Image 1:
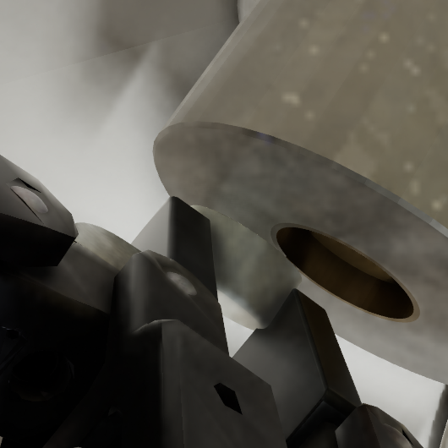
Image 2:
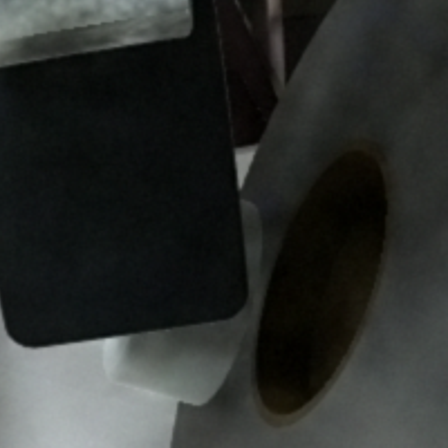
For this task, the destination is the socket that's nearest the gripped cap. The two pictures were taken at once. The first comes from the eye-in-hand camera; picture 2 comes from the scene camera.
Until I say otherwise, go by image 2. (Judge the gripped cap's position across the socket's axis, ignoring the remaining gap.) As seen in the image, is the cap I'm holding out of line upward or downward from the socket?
downward
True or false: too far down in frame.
True
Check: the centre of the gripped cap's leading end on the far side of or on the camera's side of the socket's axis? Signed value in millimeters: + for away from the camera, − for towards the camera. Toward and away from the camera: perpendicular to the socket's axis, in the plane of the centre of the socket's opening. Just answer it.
16
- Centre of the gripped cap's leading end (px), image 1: [245, 245]
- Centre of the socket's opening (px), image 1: [343, 274]
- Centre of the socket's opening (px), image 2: [315, 280]
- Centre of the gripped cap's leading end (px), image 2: [222, 303]
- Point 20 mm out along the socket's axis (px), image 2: [105, 208]
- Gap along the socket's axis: 3 mm
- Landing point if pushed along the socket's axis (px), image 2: [247, 312]
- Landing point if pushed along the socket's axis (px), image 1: [254, 230]
